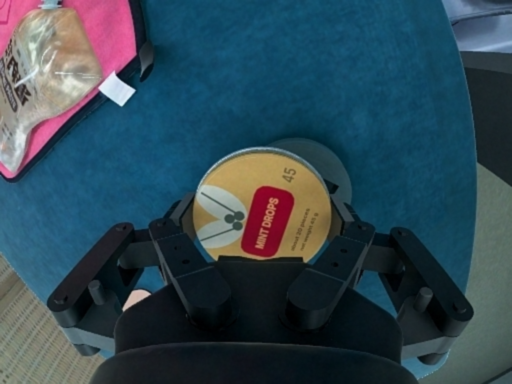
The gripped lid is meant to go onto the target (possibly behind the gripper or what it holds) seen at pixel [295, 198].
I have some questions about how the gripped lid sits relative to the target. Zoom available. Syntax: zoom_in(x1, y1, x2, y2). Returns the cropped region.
zoom_in(160, 40, 440, 320)
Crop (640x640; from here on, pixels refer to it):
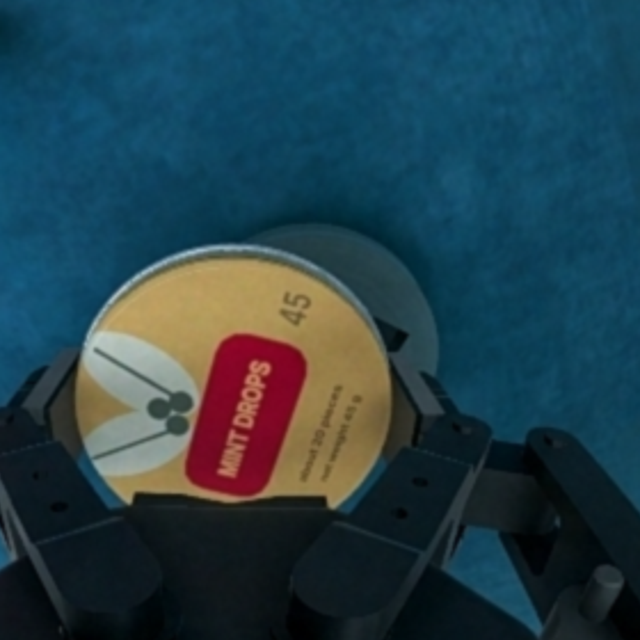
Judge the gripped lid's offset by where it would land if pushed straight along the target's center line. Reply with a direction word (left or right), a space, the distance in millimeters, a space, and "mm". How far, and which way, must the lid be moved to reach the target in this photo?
right 20 mm
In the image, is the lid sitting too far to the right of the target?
No
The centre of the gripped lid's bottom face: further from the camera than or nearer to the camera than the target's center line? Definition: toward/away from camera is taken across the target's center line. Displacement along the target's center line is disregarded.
nearer
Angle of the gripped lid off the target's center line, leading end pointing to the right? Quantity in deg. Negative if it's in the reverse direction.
-4.3
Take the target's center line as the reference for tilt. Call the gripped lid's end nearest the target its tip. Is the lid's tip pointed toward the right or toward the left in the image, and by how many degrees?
Toward the left, 4.3°
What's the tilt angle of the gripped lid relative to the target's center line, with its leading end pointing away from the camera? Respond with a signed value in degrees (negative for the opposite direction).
6.4
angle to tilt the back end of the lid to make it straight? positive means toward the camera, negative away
-6.4°
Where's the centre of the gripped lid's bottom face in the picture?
(233, 401)
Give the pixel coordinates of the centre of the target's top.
(310, 362)
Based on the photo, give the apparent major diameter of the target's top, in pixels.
259 px
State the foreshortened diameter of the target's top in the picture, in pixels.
228 px
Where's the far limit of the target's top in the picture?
(301, 465)
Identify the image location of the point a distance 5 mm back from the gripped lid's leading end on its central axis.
(233, 410)
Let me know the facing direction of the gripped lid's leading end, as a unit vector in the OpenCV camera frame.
[0.03, -0.36, 0.93]
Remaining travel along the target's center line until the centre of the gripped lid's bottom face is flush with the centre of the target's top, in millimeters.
25 mm
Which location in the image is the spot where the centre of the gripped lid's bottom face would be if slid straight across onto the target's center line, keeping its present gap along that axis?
(313, 412)
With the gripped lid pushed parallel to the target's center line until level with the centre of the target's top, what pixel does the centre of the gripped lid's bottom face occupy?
(241, 353)
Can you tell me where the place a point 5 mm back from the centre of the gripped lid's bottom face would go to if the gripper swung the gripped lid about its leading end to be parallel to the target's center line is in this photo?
(231, 412)
